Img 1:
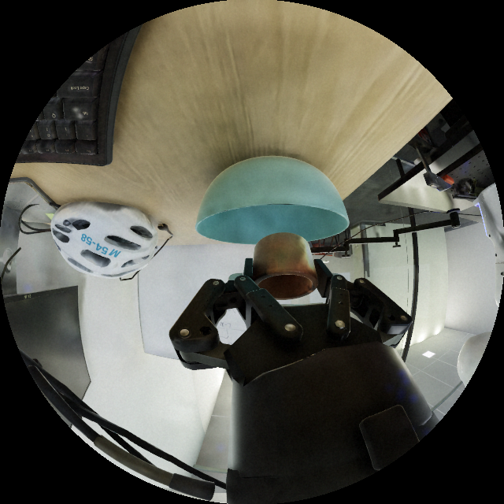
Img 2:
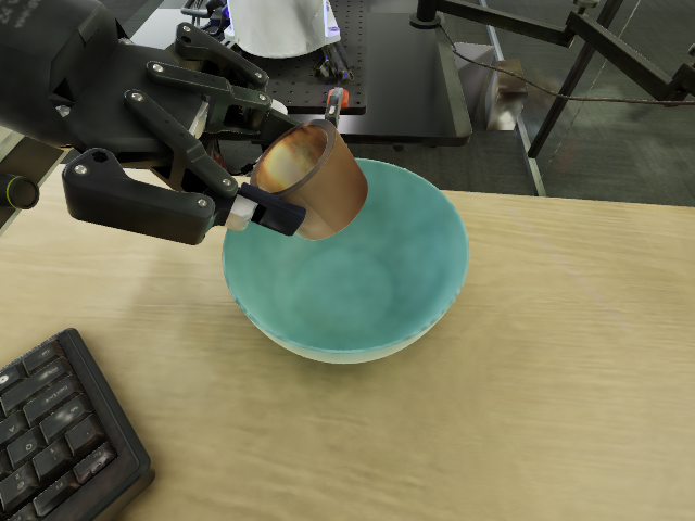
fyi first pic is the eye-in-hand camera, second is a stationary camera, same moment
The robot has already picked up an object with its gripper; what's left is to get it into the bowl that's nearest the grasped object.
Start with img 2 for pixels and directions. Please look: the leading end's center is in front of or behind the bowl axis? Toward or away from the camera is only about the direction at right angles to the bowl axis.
behind

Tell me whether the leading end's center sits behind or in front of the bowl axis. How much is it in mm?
9.2 mm behind

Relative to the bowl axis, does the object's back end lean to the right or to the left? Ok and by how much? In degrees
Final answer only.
30.3° left
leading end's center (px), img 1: (281,250)
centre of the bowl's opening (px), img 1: (272,232)
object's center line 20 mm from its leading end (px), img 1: (282,266)
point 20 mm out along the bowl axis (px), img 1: (273,249)
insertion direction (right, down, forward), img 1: [-0.02, -0.99, 0.11]
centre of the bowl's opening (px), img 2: (346,236)
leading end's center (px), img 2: (330,205)
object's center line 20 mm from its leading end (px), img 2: (313,185)
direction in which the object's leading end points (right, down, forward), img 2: [0.50, 0.51, 0.70]
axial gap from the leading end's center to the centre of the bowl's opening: 22.1 mm
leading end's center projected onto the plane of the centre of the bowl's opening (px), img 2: (331,227)
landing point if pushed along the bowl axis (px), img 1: (281,229)
